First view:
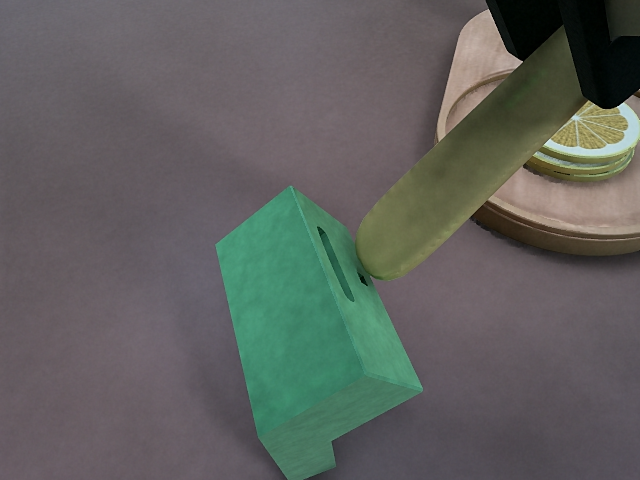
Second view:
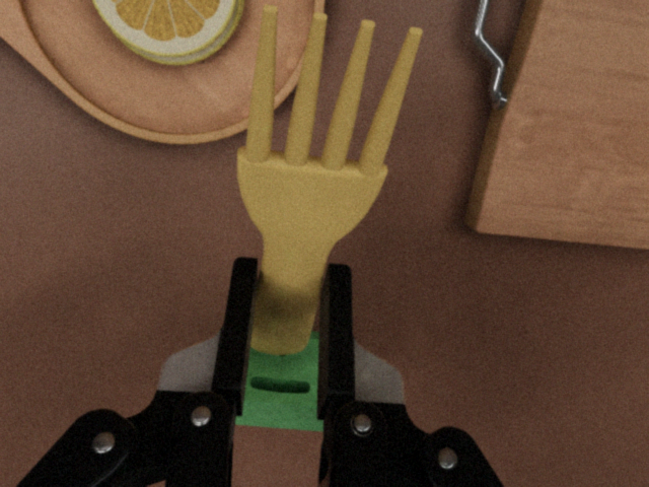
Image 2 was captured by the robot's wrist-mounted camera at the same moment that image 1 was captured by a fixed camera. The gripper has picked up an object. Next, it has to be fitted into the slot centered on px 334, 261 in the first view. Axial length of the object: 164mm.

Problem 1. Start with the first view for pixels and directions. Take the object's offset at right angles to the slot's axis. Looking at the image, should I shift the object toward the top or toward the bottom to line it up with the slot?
Shift it toward the top of the image.
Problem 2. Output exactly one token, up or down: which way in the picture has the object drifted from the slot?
down
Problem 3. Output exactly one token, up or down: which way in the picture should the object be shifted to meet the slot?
up
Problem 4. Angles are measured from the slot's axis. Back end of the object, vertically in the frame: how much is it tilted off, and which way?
9°, up
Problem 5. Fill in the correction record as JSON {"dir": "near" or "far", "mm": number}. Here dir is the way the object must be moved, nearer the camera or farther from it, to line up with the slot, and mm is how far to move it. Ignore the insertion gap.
{"dir": "near", "mm": 13.7}
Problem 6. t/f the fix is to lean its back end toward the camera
false
